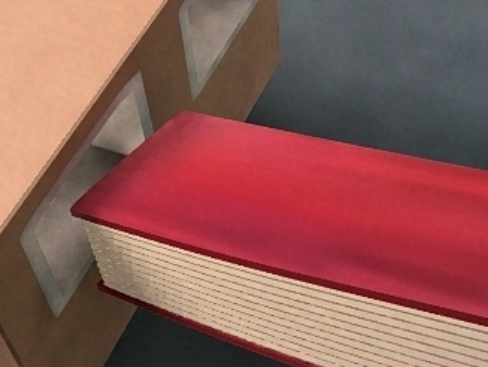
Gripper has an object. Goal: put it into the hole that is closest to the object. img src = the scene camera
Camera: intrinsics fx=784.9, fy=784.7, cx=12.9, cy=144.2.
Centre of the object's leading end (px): [141, 196]
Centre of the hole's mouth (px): [97, 191]
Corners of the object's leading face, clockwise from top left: [68, 206], [181, 107], [203, 189], [98, 291]
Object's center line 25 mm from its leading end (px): [262, 229]
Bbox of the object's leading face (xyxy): [68, 107, 203, 291]
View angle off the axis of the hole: 63.6°
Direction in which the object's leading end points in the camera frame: [-0.65, -0.16, 0.74]
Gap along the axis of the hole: 6.4 mm
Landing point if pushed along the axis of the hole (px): [111, 187]
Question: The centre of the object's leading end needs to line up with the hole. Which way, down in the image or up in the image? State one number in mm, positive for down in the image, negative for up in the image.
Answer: 1.5
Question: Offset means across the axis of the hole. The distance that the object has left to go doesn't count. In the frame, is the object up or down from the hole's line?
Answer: It's up from the line in the frame.
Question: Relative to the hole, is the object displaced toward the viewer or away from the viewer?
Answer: Away from the viewer
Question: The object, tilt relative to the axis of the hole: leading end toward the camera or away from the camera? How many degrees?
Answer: 14.9° away
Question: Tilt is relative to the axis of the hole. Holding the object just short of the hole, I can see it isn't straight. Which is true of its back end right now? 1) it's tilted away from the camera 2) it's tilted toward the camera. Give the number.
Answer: 2
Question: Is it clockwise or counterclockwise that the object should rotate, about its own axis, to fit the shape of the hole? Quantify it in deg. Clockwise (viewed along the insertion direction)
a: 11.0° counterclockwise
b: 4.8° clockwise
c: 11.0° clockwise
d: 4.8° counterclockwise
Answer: a
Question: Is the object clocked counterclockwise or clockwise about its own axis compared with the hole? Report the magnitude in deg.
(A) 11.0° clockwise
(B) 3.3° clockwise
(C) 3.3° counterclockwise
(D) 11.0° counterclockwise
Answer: A
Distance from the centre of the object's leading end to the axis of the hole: 5.0 mm
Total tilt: 15.0°
